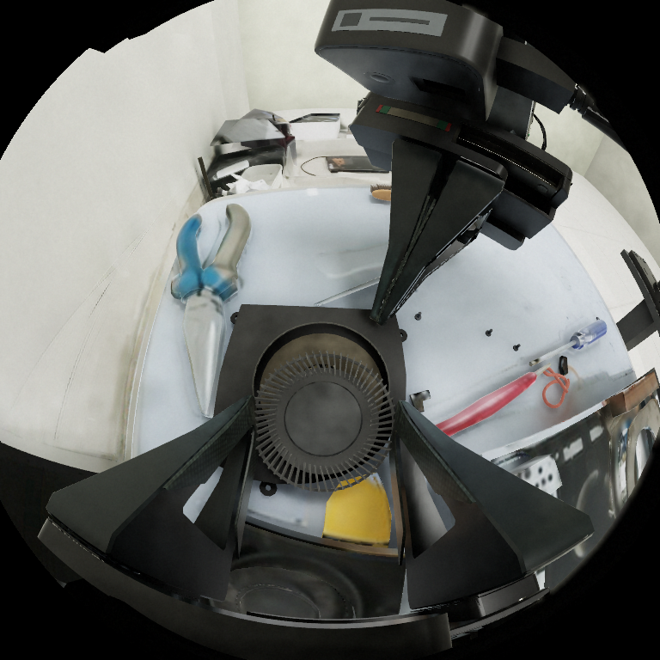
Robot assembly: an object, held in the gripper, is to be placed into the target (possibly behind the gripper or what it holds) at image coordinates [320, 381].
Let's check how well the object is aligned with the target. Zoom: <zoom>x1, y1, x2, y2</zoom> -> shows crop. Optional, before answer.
<zoom>170, 310, 520, 660</zoom>
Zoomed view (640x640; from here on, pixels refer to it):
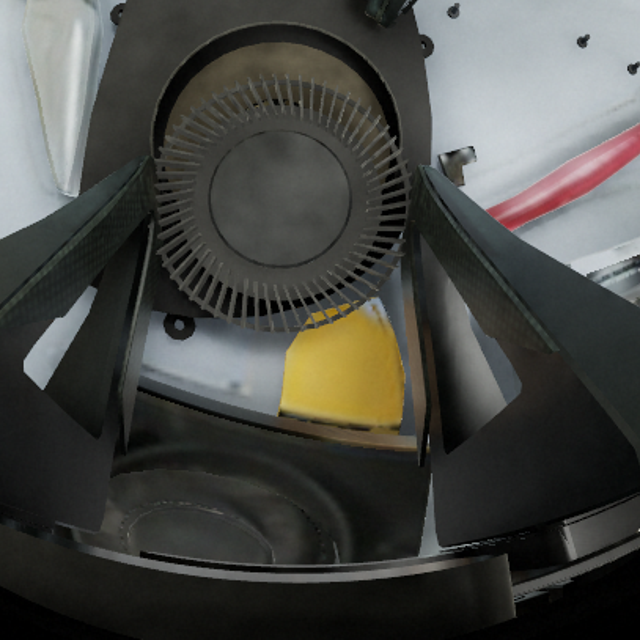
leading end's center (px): [280, 200]
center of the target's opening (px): [275, 130]
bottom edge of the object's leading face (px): [279, 332]
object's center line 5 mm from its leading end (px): [279, 196]
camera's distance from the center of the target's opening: 11.3 cm
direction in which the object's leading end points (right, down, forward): [-0.01, 0.50, 0.87]
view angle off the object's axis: 9.9 deg
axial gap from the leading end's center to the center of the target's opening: 2.7 mm
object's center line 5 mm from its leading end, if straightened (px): [279, 196]
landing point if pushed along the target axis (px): [280, 202]
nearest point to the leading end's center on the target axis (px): [275, 127]
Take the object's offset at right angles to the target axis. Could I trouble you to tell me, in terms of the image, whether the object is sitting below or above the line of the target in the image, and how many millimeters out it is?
Below, 17.6 mm
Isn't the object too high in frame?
No
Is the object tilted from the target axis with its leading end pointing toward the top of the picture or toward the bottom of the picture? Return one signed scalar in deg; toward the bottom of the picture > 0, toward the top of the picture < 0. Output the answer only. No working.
+0.2
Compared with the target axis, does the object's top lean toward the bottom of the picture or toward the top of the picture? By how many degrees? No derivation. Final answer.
up, 0.2 deg
